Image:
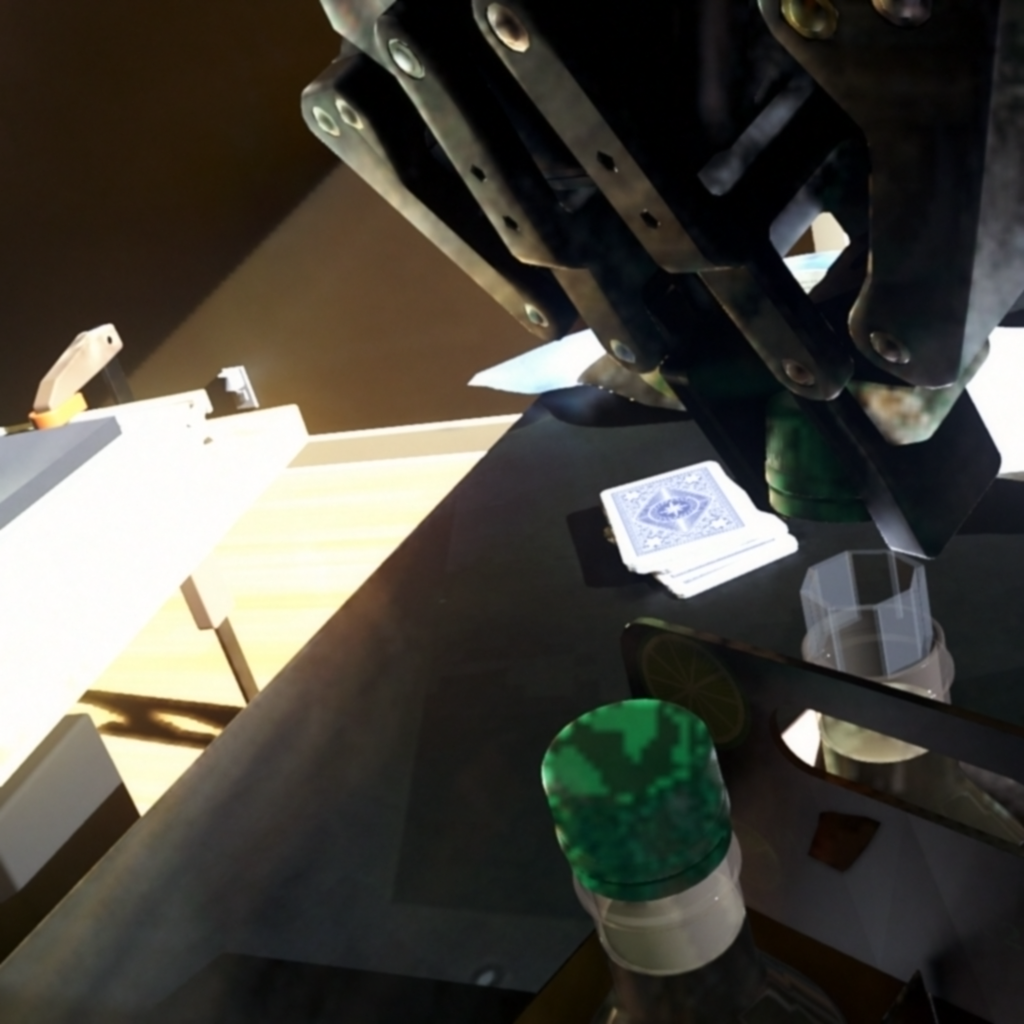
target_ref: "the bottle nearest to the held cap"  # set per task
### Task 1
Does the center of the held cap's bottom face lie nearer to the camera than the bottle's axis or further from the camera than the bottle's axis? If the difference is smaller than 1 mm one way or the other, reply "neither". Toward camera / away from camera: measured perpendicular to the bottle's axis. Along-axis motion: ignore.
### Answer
neither

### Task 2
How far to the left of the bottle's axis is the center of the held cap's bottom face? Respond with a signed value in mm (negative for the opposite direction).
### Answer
0.2

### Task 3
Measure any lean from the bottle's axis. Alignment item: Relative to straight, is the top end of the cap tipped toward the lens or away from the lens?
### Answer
The top end is tipped 9° away from the lens.

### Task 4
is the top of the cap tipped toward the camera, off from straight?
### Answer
no
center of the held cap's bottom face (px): (848, 499)
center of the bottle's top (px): (862, 578)
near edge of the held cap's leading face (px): (853, 523)
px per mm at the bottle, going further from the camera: 3.0
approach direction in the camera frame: [0.26, 0.88, 0.41]
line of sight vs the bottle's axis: 59°
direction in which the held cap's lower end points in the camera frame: [0.11, 0.95, 0.29]
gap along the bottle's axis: 15.3 mm
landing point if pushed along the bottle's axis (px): (860, 578)
